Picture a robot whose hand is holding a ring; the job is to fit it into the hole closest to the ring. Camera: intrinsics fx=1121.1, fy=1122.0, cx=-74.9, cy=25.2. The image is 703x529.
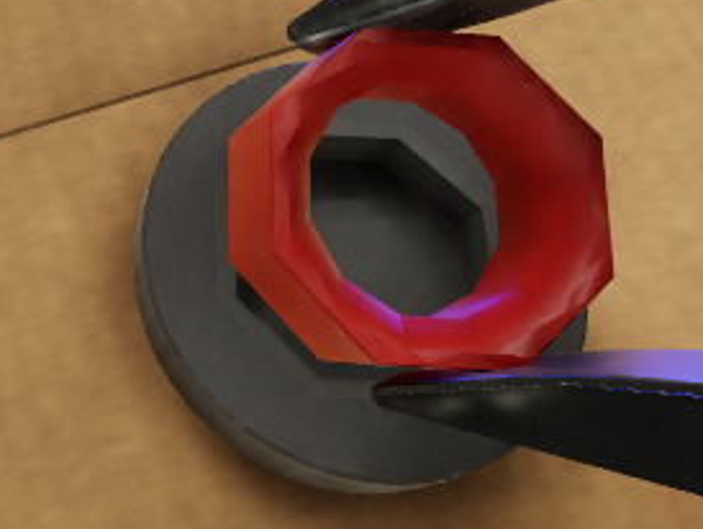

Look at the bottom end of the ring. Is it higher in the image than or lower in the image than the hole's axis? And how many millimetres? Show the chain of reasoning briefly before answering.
Lower end at (377, 209), hole at (360, 252)
Gap along the axis ≈ 31.5 mm
Pushed straight in, it lands at (306, 284)
Its miss has a component of 31.5 px toward the bottom of the picture
Scale that way ≈ 7.54 px/mm
Offset = 31.5 / 7.54 = 4.2 mm
Final answer: lower, 4.2 mm
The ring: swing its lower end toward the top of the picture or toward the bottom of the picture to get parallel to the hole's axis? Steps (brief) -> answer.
Lower end at (377, 209)
10 mm back along its center line: (417, 199)
If it were straight, that would be at (407, 177)
The difference has a component of 21.1 px toward the bottom of the picture
At about 9.85 px/mm, that's 21.1 / 9.85 = 2.1 mm
Its back end leans asin(2.1 / 10) = 12° that way, so its lower end points toward the top of the picture
Final answer: down
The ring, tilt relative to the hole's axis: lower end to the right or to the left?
left
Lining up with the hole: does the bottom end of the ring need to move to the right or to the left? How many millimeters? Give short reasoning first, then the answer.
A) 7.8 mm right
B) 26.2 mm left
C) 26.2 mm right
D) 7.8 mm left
Lower end at (377, 209), hole at (360, 252)
Gap along the axis ≈ 31.5 mm
Pushed straight in, it lands at (306, 284)
Its miss has a component of 59.8 px to the left
Scale that way ≈ 7.65 px/mm
Offset = 59.8 / 7.65 = 7.8 mm
Final answer: A
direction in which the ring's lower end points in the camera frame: [-0.01, 0.26, 0.97]
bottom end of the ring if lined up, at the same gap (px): (443, 171)
